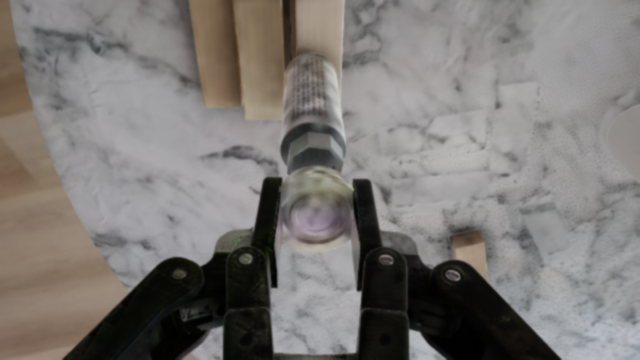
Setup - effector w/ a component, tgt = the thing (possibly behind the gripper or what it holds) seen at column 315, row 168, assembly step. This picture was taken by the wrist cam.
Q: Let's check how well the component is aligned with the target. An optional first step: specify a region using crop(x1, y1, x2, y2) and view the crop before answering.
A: crop(260, 120, 380, 240)
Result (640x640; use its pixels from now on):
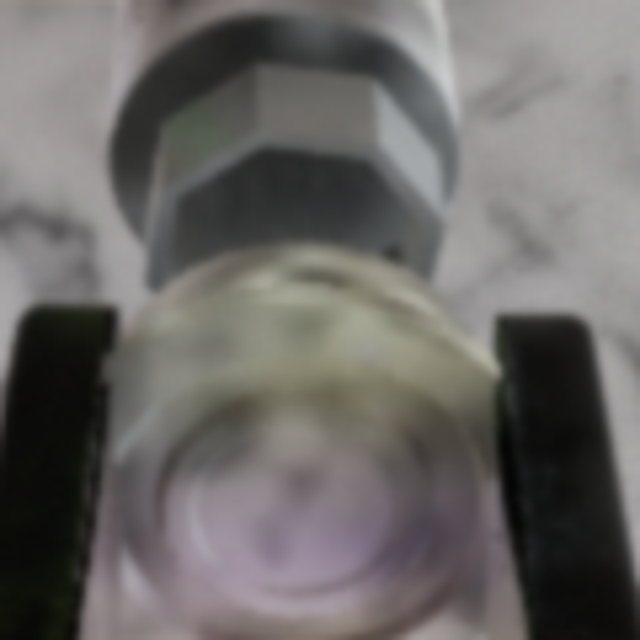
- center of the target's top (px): (295, 256)
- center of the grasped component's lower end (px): (297, 406)
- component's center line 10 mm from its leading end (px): (297, 490)
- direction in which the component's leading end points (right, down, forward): [-0.01, -0.56, 0.83]
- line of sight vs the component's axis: 36°
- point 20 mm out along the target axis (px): (302, 422)
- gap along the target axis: 15.1 mm
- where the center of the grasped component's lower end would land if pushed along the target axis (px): (292, 283)

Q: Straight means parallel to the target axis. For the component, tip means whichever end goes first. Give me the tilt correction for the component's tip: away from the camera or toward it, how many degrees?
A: Toward the camera, 4°

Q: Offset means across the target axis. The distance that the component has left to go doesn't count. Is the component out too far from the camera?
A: Yes

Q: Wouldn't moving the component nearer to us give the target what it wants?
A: Yes

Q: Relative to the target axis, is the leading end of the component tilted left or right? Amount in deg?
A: right, 1°

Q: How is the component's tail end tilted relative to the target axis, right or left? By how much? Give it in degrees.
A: left, 1°
